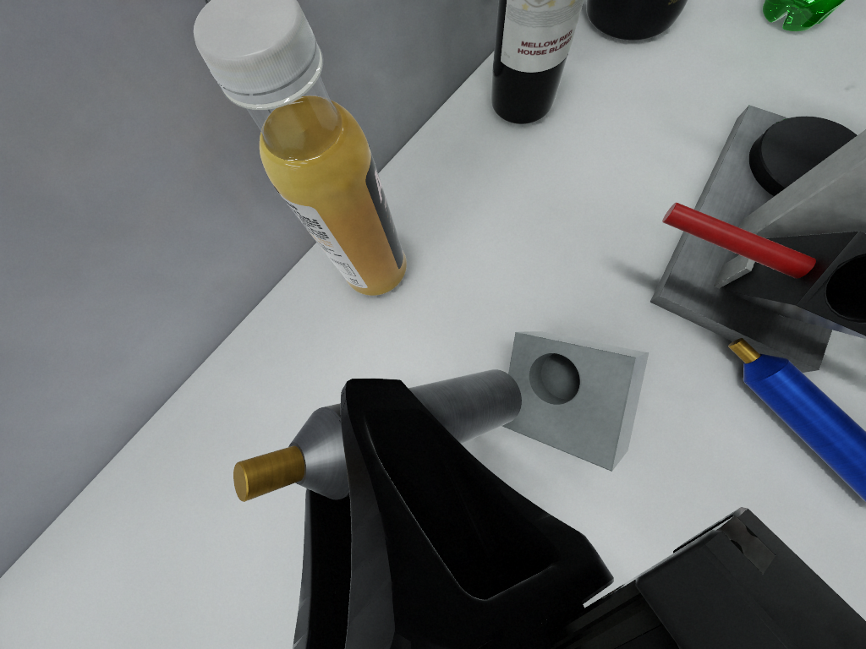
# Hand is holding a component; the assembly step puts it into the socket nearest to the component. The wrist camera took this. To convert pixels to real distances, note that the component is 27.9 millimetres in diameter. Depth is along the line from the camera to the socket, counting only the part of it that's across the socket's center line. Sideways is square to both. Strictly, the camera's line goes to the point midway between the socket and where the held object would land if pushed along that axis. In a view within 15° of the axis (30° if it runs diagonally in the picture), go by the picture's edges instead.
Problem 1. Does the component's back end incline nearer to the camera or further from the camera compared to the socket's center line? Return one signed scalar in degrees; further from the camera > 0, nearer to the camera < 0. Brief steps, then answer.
If it were straight, the component would be seen about 31° from end-on
It's seen about 34° from end-on
Its back end leans 34 - 31 = 3° further from the camera, so its leading end points nearer to the camera
So: 3
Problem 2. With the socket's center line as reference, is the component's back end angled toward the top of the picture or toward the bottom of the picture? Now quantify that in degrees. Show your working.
Leading end at (498, 395)
50 mm back along its center line: (433, 417)
If it were straight, that would be at (438, 414)
The difference has a component of 1.9 px toward the bottom of the picture
At about 2.5 px/mm, that's 1.9 / 2.5 = 0.8 mm
Its back end leans asin(0.8 / 50) = 1° that way, so its leading end points toward the top of the picture
So: down, 1°
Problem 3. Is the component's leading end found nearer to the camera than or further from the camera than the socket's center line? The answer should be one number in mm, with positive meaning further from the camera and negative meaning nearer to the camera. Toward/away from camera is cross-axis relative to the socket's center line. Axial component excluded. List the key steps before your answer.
Leading end at (498, 395), socket at (553, 378)
Gap along the axis ≈ 33.1 mm
Pushed straight in, it lands at (526, 387)
Its miss has a component of 28.5 px further from the camera
Scale that way ≈ 1.62 px/mm
Offset = 28.5 / 1.62 = 17.6 mm
So: 17.6
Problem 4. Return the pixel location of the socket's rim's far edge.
(530, 385)
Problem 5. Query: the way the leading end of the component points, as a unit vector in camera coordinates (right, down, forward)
[0.68, -0.03, 0.74]
